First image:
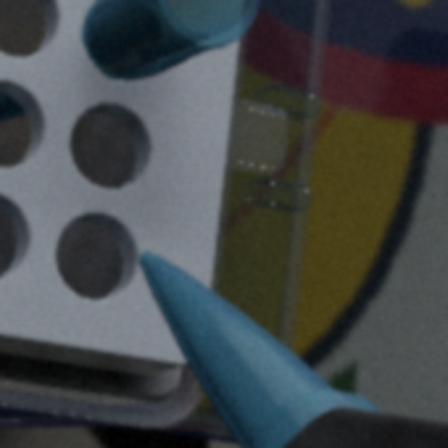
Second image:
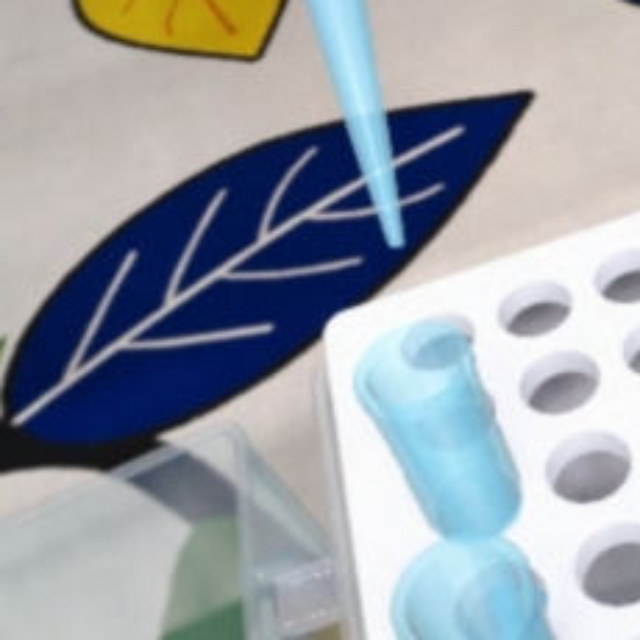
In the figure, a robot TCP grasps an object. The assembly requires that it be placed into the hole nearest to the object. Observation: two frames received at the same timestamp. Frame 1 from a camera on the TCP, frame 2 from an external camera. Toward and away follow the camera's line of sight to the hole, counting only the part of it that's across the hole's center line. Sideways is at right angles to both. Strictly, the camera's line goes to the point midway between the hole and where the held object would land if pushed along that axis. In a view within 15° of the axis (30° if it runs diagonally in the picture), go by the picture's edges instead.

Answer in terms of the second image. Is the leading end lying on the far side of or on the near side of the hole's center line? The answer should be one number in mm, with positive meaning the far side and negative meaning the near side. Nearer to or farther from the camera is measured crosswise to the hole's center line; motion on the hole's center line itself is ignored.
1.6
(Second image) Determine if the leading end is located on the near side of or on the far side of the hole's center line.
Far side
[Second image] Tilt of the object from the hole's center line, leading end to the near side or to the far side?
Near side
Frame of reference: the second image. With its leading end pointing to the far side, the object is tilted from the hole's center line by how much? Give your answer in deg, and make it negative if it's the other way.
-20
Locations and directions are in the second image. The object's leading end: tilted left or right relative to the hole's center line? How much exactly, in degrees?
9 degrees left
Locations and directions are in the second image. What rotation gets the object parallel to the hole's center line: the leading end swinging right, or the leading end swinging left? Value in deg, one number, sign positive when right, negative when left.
9
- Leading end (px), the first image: (147, 259)
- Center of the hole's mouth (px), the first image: (97, 257)
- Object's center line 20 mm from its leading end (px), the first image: (199, 319)
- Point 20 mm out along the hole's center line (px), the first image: (181, 229)
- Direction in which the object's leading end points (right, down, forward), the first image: [-0.18, -0.21, 0.96]
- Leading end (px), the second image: (396, 244)
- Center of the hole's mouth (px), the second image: (437, 339)
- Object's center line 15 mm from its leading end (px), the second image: (359, 95)
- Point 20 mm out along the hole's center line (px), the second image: (375, 198)
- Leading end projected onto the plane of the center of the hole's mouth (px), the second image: (433, 328)
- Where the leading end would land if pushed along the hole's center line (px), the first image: (96, 274)
